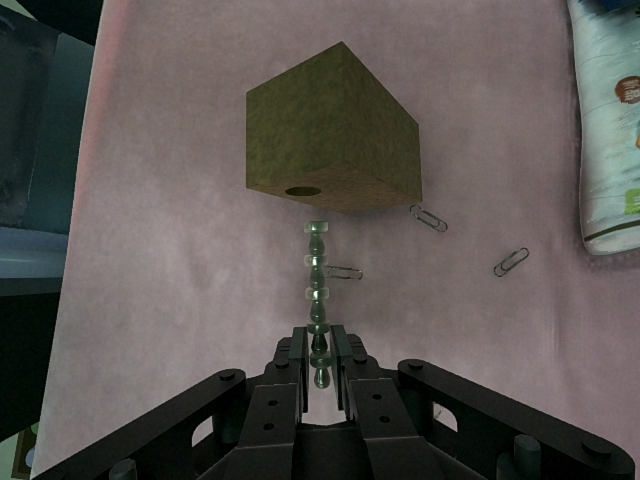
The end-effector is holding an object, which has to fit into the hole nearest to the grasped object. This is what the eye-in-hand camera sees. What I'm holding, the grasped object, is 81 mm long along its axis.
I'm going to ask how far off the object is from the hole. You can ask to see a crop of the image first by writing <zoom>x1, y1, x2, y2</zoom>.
<zoom>230, 170, 400, 340</zoom>
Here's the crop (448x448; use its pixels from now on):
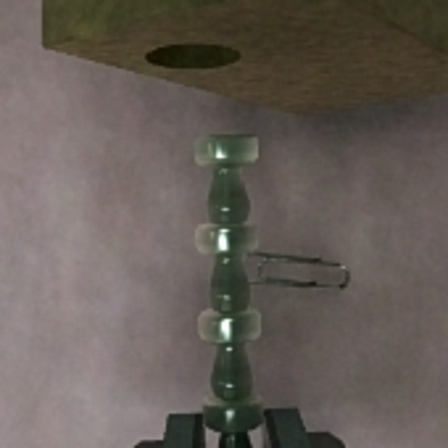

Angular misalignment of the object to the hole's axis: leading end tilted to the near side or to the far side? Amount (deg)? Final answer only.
Near side, 8°

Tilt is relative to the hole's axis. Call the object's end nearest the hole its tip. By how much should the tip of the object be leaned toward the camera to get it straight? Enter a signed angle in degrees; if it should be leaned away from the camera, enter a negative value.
-8°

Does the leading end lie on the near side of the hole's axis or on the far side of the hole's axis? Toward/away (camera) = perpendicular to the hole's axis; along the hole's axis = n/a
Far side

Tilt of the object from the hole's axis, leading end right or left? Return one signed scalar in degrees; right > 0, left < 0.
-2

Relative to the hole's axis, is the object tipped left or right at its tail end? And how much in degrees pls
Right, 2°
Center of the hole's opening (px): x=193, y=57
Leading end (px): x=225, y=135
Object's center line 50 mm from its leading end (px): x=236, y=405
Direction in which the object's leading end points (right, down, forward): [-0.04, -1.00, -0.04]
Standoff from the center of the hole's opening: 14 mm
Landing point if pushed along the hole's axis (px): x=224, y=62
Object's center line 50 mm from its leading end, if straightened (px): x=229, y=415
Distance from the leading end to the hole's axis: 7 mm
